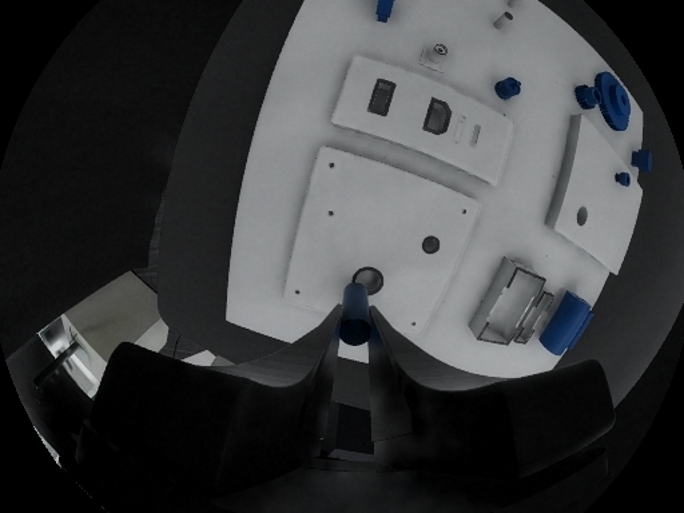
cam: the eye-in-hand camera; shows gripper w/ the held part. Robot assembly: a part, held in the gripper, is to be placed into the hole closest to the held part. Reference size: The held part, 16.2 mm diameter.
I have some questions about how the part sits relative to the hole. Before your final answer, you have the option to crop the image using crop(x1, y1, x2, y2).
crop(300, 240, 440, 380)
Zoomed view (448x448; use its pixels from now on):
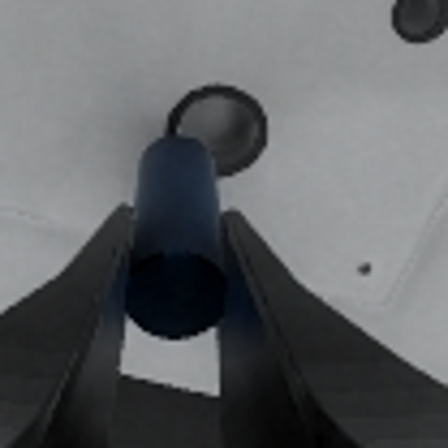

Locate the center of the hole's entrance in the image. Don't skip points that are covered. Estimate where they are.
(217, 133)

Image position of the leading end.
(177, 170)

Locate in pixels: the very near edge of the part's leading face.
(175, 133)

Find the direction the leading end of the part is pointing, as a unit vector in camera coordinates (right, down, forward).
[0.06, -0.24, 0.97]

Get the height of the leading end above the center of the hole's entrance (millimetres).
5.8 mm

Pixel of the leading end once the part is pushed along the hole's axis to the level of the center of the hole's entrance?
(177, 157)

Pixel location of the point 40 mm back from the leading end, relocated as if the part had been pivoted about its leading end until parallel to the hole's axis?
(175, 285)

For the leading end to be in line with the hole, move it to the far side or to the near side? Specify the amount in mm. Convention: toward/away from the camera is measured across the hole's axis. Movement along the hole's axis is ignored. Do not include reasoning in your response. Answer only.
near side, 5.3 mm

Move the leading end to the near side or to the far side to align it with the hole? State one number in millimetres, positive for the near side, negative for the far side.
+5.3

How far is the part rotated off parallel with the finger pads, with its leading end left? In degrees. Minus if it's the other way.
0

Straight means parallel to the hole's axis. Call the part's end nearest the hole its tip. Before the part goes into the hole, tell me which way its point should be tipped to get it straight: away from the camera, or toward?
Toward
